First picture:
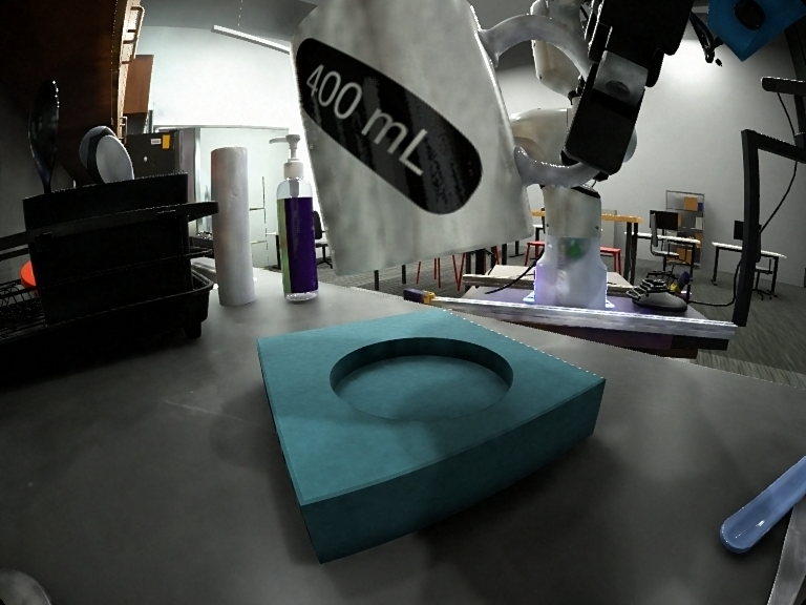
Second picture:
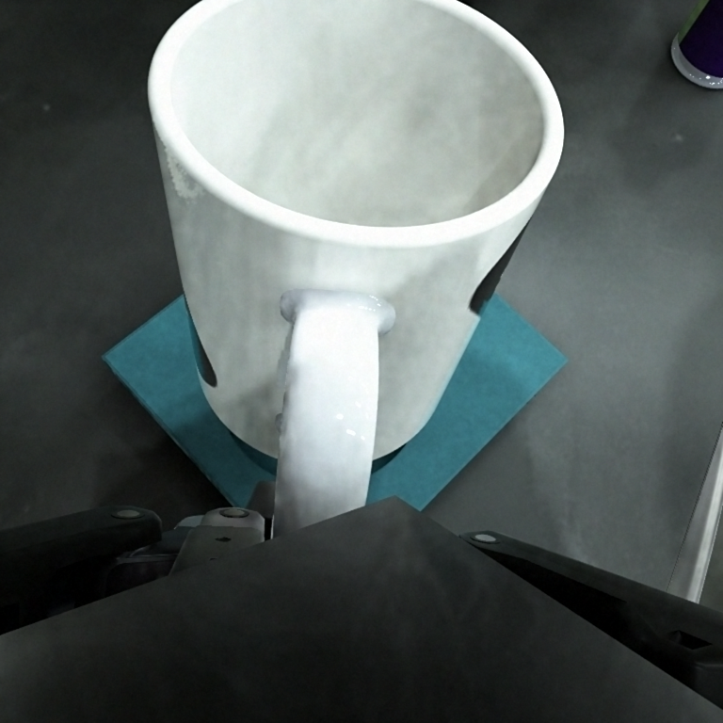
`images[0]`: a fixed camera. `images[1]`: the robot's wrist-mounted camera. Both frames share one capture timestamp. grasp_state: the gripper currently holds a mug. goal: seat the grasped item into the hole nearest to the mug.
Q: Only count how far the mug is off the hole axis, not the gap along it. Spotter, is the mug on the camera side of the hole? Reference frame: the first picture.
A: Yes

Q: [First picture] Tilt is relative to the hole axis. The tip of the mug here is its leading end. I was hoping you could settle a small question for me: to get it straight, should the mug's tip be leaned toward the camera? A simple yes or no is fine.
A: No

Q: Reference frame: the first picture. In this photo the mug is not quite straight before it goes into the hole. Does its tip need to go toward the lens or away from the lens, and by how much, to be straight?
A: Away from the lens, 4.9°

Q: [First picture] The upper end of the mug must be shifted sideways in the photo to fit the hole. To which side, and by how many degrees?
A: Right, 10.9°

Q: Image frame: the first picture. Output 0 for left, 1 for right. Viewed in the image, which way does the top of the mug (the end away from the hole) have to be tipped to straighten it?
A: 1

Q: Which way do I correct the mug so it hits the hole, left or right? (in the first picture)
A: left
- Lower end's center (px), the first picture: (435, 253)
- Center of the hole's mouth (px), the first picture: (421, 369)
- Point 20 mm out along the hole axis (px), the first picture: (420, 329)
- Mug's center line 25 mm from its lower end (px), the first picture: (422, 195)
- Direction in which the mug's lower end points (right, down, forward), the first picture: [0.21, 0.97, 0.15]
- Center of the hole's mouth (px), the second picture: (322, 383)
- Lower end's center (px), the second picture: (323, 353)
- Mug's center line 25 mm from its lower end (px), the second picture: (329, 309)
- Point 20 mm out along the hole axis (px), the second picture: (323, 367)
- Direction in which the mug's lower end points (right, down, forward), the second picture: [-0.12, 0.53, 0.84]
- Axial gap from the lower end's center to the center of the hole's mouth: 54.2 mm
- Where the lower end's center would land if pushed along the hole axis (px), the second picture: (319, 399)
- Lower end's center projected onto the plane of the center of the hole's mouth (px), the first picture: (435, 371)

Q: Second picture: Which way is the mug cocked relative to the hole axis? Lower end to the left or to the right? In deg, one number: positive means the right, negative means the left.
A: -1.2

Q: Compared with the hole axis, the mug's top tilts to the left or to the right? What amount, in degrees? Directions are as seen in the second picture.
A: 1.2 degrees right

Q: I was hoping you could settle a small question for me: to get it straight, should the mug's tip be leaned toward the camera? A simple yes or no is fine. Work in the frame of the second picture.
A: No

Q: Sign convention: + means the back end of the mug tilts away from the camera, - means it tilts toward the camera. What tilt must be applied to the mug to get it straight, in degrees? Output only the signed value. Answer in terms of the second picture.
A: -11.9
